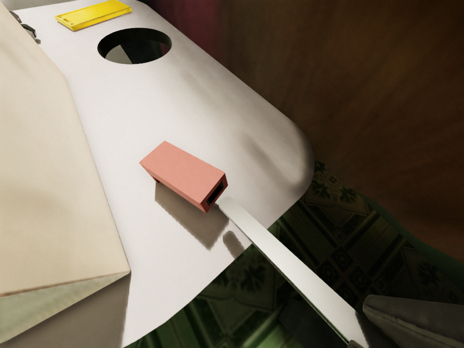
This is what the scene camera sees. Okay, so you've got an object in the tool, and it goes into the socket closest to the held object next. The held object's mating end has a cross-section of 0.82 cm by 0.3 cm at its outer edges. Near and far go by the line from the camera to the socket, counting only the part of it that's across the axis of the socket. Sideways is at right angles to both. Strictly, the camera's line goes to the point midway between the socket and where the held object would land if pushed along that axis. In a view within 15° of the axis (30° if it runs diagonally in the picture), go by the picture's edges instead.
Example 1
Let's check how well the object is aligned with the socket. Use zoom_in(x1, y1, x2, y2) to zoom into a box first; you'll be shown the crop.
zoom_in(190, 150, 290, 250)
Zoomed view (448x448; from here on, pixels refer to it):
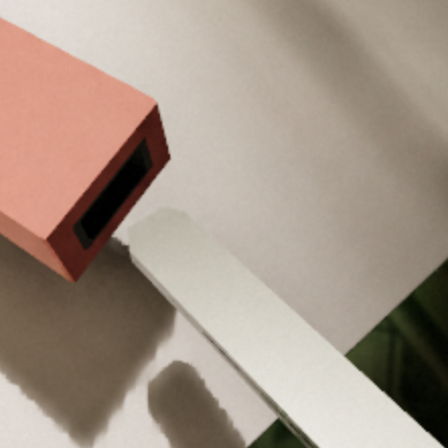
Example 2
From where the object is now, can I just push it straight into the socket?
No. Tilt the object's rear end 11 degrees up in the image and 12 degrees away from the camera, pivoting on its leading end. Twist it 9 degrees counterclockwise, as seen from its rear end. Move the object 4.0 mm toward the camera. Then push it straight in.
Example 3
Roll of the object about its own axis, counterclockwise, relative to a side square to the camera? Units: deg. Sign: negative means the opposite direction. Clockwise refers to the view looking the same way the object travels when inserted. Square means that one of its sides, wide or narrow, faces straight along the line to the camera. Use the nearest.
-19
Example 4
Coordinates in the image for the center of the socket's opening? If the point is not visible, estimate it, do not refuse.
[115, 194]
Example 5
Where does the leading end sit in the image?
[144, 221]
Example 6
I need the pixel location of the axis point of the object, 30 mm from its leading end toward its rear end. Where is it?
[338, 415]
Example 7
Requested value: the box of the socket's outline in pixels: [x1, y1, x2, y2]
[79, 146, 147, 242]
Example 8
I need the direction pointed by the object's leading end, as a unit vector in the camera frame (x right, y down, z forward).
[-0.64, -0.51, 0.58]
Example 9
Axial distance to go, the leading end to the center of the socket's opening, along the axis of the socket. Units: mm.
3.3 mm
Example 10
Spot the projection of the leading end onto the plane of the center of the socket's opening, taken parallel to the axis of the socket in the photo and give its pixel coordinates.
[122, 208]
